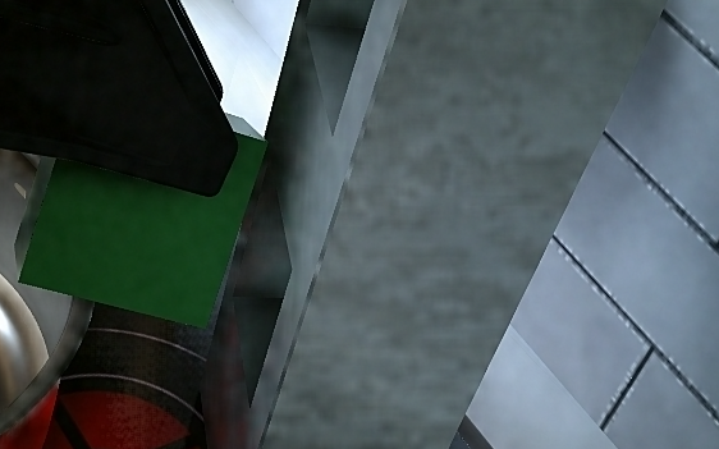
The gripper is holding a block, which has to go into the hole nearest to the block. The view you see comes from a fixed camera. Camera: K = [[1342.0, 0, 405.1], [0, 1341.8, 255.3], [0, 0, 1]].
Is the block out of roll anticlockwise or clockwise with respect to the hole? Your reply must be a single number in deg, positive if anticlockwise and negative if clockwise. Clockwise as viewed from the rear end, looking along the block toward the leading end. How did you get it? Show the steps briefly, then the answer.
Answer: Across its leading end, its midline runs from [195, 308] to [255, 129]
Matched to the hole, that would run from [192, 281] to [260, 153]
So it's rolled about 32° anticlockwise
Answer: +32

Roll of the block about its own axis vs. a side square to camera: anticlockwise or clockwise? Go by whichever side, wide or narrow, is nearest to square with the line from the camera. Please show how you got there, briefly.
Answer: Across its leading end, its midline runs from [195, 308] to [255, 129]
Square to the camera, that would run from [199, 312] to [251, 127]
So it's rolled about 11° clockwise
Answer: clockwise

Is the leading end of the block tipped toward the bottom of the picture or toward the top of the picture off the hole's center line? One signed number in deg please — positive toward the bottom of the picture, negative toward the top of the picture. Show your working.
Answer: Leading end at [225, 220]
30 mm back along its center line: [79, 179]
If it were straight, that would be at [73, 213]
The difference has a component of 34.6 px toward the top of the picture
At about 5.14 px/mm, that's 34.6 / 5.14 = 6.7 mm
Its rear end leans asin(6.7 / 30) = 13° that way, so its leading end points toward the bottom of the picture
Answer: +13

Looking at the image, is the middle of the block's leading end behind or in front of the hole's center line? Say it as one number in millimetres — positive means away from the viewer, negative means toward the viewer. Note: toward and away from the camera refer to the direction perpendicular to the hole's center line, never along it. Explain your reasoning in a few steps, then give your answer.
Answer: Leading end at [225, 220], hole at [259, 284]
Gap along the axis ≈ 8.3 mm
Pushed straight in, it lands at [265, 221]
Its miss has a component of 3.3 px toward the viewer
Scale that way ≈ 1.11 px/mm
Offset = 3.3 / 1.11 = 3.0 mm
Answer: -3.0

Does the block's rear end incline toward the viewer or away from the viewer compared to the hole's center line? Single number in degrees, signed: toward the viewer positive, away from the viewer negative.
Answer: +3

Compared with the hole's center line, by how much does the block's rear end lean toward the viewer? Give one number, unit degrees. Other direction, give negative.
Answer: +3

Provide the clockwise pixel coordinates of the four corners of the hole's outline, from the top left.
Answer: [269, 155], [292, 270], [249, 409], [232, 296]

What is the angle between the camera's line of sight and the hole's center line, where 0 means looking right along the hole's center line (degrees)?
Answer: 77°

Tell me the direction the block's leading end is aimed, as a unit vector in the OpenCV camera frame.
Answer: [0.90, 0.26, 0.36]
